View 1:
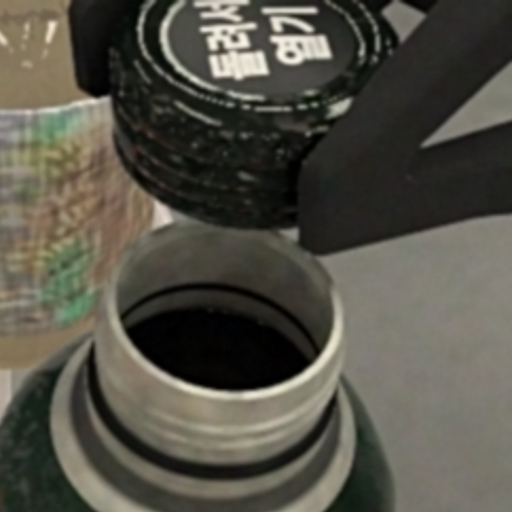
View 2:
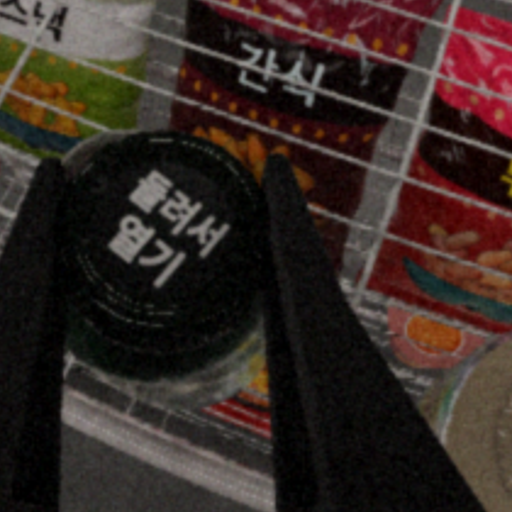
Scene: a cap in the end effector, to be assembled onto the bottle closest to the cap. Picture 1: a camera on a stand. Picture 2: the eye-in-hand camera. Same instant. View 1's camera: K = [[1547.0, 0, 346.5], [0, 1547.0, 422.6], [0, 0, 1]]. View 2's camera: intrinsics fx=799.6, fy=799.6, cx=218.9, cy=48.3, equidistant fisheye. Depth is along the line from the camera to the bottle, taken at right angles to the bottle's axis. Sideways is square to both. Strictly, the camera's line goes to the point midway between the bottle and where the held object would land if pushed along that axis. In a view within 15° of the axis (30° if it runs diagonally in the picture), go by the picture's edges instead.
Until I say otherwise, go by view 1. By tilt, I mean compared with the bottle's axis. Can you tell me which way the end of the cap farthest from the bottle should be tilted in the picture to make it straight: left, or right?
Right
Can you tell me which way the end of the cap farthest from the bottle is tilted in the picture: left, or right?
Left
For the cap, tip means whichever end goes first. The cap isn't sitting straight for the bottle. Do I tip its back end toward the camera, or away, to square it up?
Toward
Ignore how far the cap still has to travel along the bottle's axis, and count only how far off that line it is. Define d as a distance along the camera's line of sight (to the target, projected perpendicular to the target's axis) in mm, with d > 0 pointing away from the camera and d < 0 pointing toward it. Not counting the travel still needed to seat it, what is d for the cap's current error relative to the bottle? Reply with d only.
19
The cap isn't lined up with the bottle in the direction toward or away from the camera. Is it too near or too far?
Too far
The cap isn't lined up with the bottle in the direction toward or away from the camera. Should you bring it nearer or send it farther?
Nearer
